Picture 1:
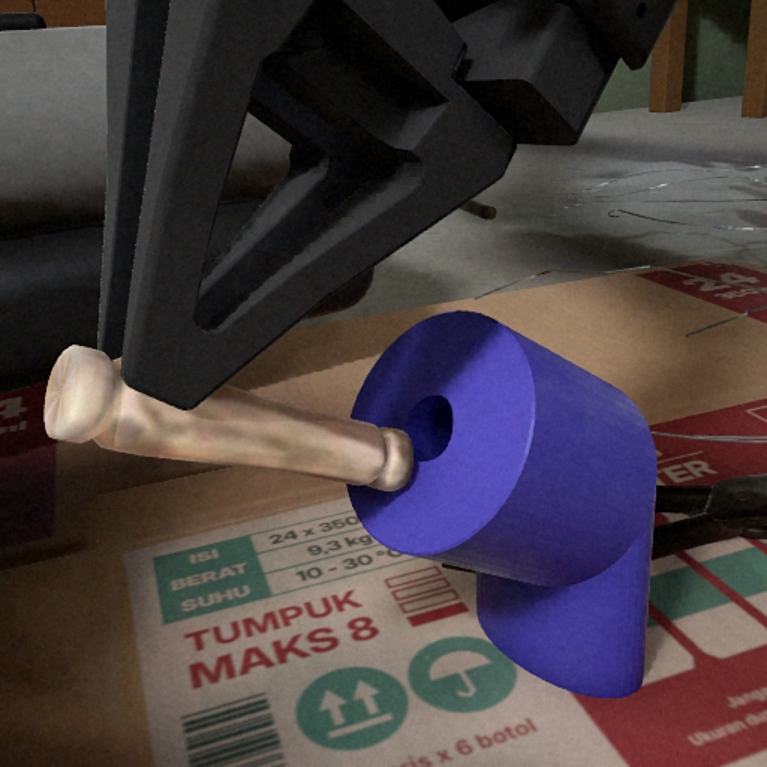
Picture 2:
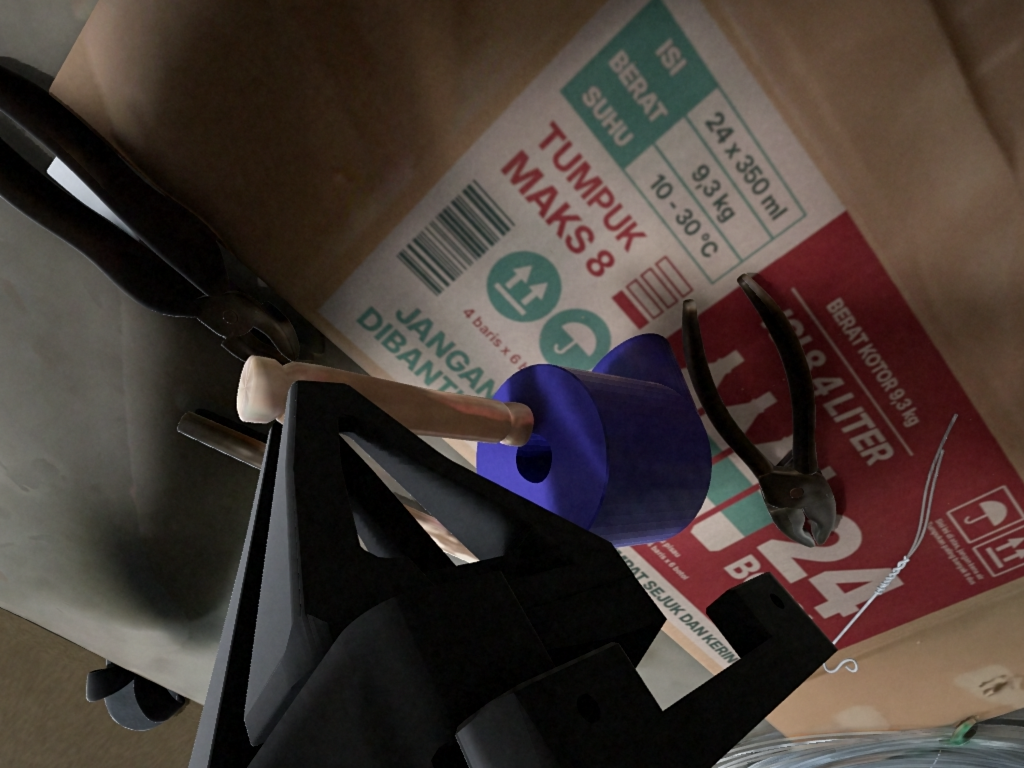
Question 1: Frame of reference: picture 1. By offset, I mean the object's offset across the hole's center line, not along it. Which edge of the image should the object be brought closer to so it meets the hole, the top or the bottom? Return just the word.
top

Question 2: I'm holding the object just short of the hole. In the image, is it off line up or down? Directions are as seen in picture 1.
down

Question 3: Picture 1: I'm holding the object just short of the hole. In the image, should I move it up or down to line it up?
up

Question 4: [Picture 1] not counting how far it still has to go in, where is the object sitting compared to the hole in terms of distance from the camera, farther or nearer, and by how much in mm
farther, 5.0 mm

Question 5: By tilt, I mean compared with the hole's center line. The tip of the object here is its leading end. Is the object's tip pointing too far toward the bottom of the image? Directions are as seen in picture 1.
No

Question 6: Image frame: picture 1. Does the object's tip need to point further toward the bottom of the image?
Yes

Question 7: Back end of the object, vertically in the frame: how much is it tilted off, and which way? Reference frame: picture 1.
5°, down
